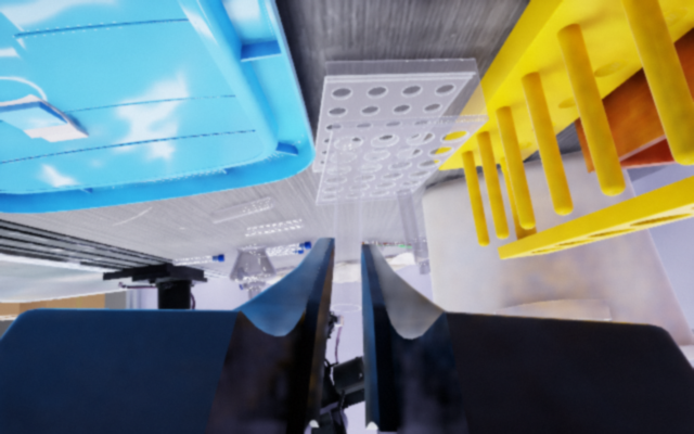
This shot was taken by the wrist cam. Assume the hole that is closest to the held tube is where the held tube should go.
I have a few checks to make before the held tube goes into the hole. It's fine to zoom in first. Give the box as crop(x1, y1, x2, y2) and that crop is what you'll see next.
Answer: crop(270, 90, 390, 210)
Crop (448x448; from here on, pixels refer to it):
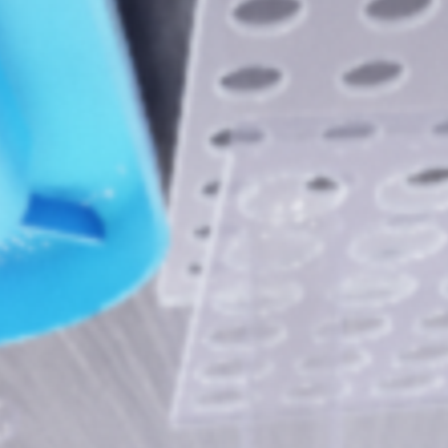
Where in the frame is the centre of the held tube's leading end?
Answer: (297, 201)
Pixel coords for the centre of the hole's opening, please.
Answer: (292, 198)
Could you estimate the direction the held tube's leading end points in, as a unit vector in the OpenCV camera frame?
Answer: [0.02, -0.88, 0.47]
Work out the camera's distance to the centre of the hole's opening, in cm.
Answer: 18.9 cm
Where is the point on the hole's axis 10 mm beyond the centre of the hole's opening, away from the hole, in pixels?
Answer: (301, 269)
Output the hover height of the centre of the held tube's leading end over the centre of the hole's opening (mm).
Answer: 3.0
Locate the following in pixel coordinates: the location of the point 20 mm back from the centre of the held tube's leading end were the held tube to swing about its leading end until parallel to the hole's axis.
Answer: (316, 349)
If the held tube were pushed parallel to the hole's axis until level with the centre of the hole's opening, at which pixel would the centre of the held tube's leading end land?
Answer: (294, 179)
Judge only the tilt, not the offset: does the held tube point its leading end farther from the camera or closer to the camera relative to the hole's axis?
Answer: farther
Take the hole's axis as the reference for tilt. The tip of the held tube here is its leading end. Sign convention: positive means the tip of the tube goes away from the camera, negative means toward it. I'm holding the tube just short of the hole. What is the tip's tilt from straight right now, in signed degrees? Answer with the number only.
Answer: 15.9
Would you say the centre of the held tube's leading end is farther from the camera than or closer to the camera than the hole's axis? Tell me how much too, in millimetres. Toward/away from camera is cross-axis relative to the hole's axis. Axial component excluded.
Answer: 6.0 mm closer
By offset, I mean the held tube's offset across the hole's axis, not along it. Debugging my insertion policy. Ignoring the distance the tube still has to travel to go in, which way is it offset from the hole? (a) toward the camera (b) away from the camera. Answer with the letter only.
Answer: a
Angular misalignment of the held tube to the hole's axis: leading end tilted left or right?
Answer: right
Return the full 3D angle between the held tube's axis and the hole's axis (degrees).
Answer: 17.4
